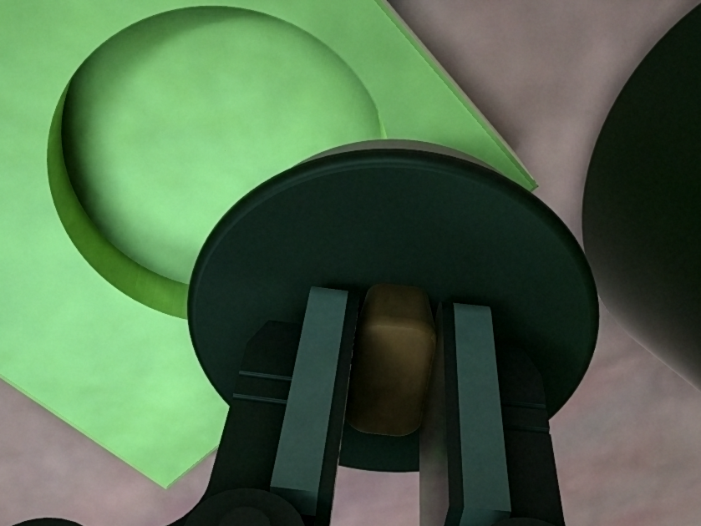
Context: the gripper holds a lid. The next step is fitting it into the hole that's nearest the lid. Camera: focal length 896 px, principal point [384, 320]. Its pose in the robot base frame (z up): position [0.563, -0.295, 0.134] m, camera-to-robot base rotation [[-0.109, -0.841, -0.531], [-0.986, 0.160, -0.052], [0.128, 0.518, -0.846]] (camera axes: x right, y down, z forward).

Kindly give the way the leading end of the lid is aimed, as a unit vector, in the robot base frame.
[0.12, -0.18, -0.98]

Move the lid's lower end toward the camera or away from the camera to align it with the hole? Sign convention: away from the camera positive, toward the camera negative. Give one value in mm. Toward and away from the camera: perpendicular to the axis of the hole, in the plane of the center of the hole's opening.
-7

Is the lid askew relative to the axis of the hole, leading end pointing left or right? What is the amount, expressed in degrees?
10 deg right

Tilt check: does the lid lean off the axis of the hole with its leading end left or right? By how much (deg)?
10 deg right

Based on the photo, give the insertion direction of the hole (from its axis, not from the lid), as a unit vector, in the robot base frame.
[0.00, 0.00, -1.00]

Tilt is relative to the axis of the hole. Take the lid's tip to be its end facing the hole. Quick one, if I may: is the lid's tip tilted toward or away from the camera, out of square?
Toward

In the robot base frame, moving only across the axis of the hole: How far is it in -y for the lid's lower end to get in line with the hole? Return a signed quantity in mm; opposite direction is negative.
-26

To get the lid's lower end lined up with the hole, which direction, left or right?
Left

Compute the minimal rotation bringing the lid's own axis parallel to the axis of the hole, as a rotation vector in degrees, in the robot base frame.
[10, 7, 0]

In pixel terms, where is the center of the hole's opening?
[223, 180]

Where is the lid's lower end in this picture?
[394, 282]

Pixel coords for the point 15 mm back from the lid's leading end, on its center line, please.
[391, 343]

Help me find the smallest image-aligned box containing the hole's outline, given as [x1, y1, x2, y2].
[47, 6, 389, 323]

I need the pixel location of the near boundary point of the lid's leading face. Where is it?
[383, 136]

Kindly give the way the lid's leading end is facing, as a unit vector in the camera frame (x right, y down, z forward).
[0.04, -0.63, 0.77]

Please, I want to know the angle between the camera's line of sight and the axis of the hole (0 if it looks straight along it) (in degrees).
22

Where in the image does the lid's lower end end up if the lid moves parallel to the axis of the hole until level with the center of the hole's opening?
[370, 199]

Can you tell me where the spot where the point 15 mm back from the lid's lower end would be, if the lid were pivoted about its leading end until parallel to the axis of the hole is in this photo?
[408, 331]
